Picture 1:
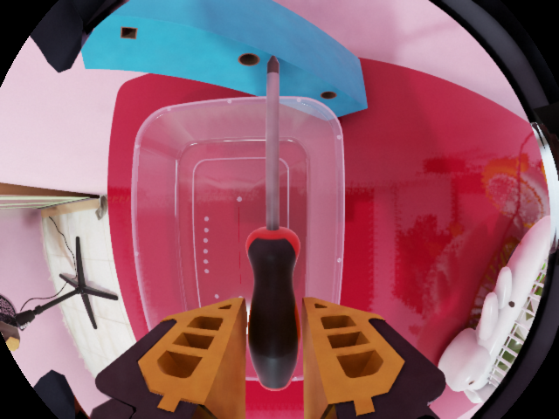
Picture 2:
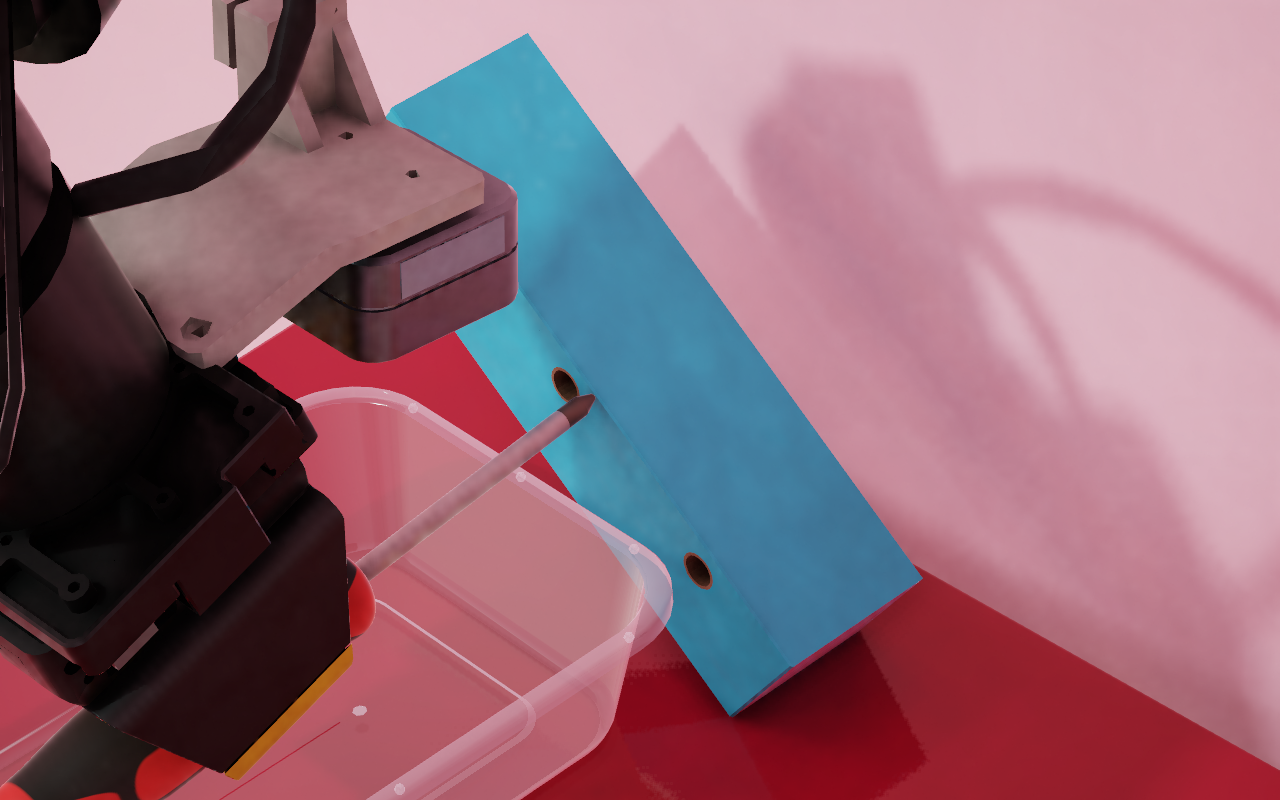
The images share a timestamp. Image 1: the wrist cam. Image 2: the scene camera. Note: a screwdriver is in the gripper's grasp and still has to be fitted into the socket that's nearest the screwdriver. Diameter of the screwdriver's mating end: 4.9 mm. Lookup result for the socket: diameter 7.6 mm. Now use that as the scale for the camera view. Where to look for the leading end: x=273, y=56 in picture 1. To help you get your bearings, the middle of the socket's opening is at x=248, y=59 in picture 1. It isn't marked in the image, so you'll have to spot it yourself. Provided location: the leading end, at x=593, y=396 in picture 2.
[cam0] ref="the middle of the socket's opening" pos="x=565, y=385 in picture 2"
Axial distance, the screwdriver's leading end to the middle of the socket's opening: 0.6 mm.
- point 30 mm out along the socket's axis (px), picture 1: x=244, y=123
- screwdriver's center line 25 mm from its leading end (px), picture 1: x=272, y=112
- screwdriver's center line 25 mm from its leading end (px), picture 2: x=508, y=461
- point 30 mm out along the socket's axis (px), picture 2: x=460, y=450
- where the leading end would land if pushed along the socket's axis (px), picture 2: x=595, y=394
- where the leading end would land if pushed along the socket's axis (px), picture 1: x=273, y=55
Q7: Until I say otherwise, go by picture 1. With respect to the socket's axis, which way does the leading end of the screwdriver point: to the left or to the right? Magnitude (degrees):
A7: 1° left
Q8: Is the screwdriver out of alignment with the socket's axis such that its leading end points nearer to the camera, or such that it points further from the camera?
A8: nearer
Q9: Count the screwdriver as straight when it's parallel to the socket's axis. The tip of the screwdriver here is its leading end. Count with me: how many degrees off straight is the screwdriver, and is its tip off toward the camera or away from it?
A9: 7 degrees, toward the camera.
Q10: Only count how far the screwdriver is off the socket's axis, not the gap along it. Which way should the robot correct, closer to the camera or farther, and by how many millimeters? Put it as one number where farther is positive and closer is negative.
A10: +3.7 mm
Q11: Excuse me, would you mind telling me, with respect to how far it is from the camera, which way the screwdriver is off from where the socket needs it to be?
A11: Too near the camera
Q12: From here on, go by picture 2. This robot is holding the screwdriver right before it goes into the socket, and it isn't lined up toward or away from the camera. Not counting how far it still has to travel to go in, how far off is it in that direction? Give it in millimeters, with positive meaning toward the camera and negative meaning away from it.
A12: +9.1 mm
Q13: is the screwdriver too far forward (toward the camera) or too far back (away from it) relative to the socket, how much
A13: too far forward, 9.1 mm
